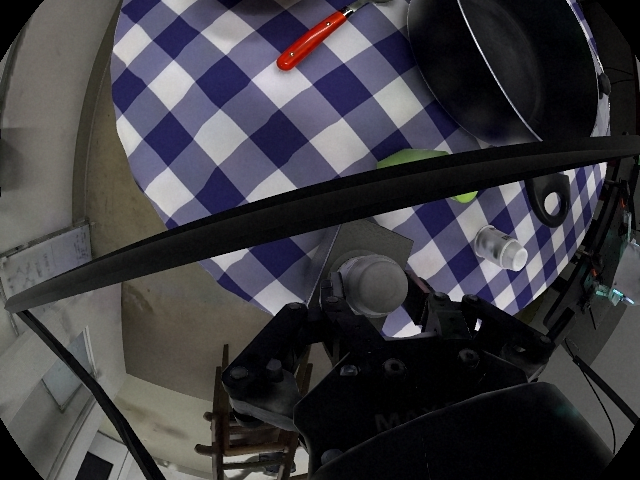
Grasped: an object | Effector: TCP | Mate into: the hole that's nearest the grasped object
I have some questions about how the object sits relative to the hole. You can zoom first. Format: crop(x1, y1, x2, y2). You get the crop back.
crop(290, 200, 420, 330)
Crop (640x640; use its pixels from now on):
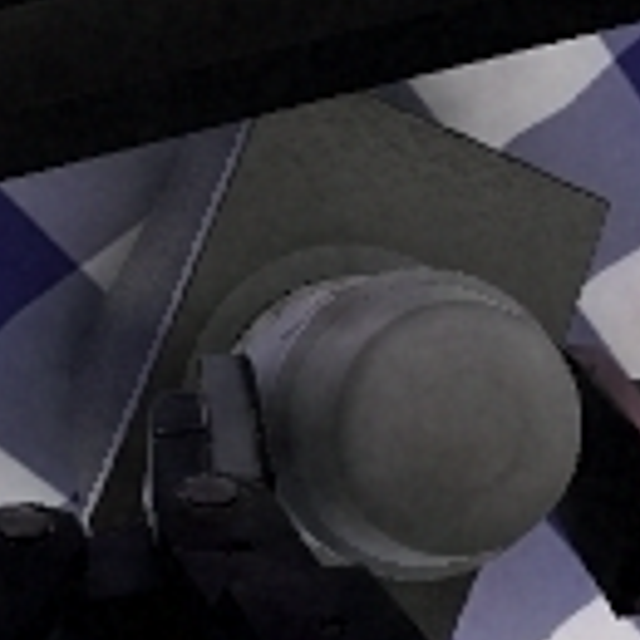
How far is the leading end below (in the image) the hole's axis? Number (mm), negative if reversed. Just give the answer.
0
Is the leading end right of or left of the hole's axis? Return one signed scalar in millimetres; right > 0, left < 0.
-2
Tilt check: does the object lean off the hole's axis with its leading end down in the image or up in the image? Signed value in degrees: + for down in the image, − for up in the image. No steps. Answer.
1
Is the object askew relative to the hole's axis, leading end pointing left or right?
right
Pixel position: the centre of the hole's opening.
x=349, y=412
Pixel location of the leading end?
x=356, y=416
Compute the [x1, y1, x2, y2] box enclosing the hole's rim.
[215, 277, 475, 546]
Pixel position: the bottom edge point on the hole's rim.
x=348, y=546
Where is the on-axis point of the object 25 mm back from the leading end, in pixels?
x=385, y=419
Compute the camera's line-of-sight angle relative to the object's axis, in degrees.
10
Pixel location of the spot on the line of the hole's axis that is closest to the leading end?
x=368, y=415
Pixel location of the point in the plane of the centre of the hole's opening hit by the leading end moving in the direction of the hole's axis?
x=336, y=413
